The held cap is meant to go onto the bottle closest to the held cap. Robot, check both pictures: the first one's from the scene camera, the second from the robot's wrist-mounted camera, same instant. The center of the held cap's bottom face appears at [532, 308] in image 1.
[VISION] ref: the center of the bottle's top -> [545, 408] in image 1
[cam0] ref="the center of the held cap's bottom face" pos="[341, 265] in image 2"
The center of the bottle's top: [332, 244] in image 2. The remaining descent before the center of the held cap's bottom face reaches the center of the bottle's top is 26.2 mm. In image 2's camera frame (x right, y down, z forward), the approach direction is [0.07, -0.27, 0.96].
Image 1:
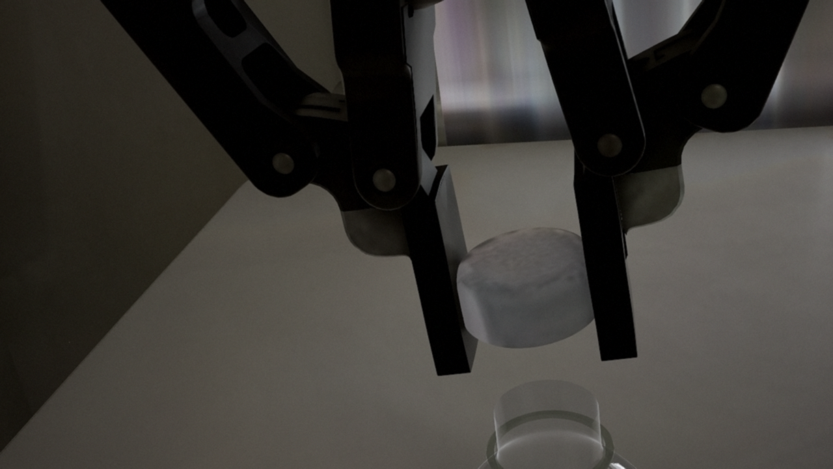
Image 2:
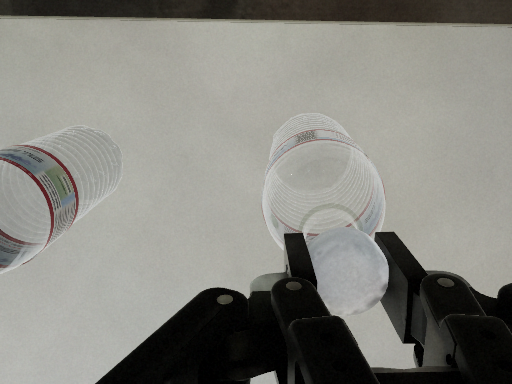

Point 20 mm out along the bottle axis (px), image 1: [538, 328]
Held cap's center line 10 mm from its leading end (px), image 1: [524, 265]
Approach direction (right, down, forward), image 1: [0.13, 0.90, 0.41]
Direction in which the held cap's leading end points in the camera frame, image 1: [0.22, 0.87, 0.45]
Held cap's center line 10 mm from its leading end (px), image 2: [347, 277]
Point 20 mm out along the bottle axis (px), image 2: [337, 265]
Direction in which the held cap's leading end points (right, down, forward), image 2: [-0.02, -0.21, 0.98]
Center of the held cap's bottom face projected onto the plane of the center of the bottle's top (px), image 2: [334, 238]
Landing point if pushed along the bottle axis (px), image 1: [542, 416]

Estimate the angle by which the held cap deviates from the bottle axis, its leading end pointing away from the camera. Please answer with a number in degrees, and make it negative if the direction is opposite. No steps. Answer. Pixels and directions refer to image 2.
2

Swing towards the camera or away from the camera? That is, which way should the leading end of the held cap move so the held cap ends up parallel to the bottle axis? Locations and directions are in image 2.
Towards

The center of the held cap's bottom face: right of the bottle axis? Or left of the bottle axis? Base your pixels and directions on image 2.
Right

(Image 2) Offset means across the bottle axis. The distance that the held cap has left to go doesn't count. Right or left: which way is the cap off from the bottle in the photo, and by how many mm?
Right, 1 mm

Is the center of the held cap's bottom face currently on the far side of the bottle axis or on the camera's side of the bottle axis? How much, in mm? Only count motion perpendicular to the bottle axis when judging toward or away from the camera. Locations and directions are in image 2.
2 mm to the camera's side

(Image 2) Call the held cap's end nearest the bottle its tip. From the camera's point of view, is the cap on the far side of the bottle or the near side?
The near side

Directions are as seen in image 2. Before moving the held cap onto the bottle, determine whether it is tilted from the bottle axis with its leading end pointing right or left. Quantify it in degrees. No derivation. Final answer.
6° left
